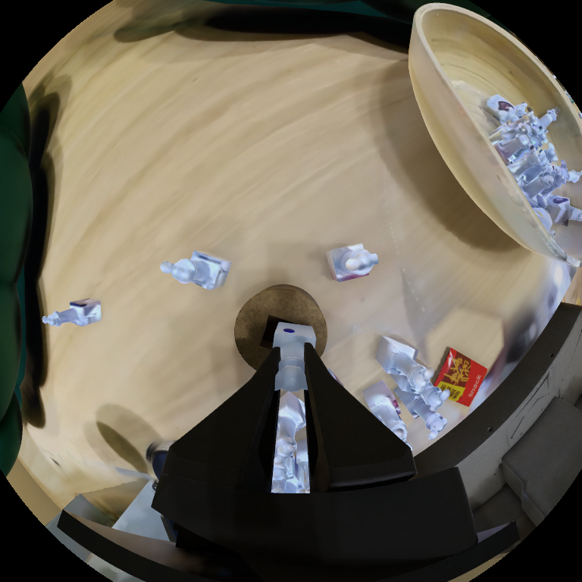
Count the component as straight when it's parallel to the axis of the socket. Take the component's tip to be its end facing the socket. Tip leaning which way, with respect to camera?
Away from the camera.
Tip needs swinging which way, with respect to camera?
Toward the camera.
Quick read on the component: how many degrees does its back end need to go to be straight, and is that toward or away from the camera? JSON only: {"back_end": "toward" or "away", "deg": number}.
{"back_end": "away", "deg": 3.2}
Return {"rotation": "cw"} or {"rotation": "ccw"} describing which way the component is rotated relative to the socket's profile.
{"rotation": "ccw"}
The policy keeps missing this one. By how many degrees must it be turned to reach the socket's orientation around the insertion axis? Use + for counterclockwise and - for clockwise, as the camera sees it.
-10.4°
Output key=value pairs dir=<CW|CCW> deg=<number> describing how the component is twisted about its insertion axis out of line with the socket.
dir=CCW deg=10.4
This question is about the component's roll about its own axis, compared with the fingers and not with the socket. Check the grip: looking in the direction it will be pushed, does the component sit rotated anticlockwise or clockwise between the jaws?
It sits rotated clockwise between the jaws.
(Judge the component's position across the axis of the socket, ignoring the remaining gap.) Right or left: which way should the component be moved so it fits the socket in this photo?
left
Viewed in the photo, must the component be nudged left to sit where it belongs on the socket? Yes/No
Yes
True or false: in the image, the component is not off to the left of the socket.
True
